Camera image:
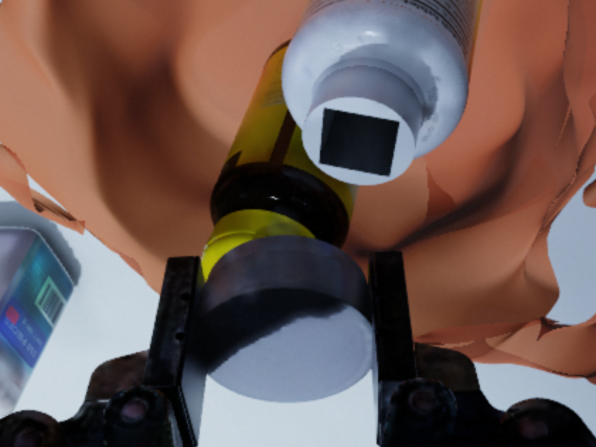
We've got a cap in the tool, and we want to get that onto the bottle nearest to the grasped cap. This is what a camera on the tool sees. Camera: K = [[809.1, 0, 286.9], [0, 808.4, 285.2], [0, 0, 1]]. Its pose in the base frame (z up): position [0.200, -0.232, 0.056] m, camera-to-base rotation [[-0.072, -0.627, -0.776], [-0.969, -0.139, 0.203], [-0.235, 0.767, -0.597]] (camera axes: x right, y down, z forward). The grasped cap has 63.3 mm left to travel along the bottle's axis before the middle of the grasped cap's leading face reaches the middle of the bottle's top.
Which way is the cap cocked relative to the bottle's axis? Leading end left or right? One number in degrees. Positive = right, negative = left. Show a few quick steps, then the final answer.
Leading end at [286, 293]
10 mm back along its center line: [286, 327]
If it were straight, that would be at [276, 328]
The difference has a component of 9.3 px right
At about 4.58 px/mm, that's 9.3 / 4.58 = 2.0 mm
Its rear end leans asin(2.0 / 10) = 12° that way, so its leading end points left
Answer: -12
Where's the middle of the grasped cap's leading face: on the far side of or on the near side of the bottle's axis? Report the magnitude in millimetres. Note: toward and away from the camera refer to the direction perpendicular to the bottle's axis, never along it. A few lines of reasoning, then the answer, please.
Leading end at [286, 293], bottle at [357, 143]
Gap along the axis ≈ 63.3 mm
Pushed straight on, it lands at [341, 114]
Its miss has a component of 23.3 px to the near side
Scale that way ≈ 2.75 px/mm
Offset = 23.3 / 2.75 = 8.5 mm
Answer: 8.5 mm to the near side
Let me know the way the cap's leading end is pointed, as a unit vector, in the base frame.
[-0.07, 0.22, -0.97]
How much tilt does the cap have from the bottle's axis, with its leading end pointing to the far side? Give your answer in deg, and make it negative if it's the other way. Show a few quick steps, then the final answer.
If it were straight, the cap would be seen about 54° from end-on
It's seen about 48° from end-on
Its rear end leans 54 - 48 = 6° to the near side, so its leading end points to the far side
Answer: 6
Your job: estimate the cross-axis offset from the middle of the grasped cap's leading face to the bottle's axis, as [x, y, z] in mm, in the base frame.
[-9.7, -4.4, 0.0]
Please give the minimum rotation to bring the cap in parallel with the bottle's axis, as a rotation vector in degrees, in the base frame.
[-13, -4, 0]
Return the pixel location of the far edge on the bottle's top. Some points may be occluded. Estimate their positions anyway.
[345, 182]
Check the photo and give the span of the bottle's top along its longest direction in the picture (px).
115
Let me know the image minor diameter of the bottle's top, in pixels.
86
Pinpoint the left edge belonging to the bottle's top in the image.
[302, 127]
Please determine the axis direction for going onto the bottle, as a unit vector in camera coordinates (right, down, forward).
[0.23, -0.77, 0.60]
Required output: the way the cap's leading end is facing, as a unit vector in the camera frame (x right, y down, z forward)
[0.02, -0.73, 0.68]
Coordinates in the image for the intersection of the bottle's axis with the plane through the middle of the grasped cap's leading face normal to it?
[308, 321]
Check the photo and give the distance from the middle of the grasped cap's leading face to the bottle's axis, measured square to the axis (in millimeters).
10.7
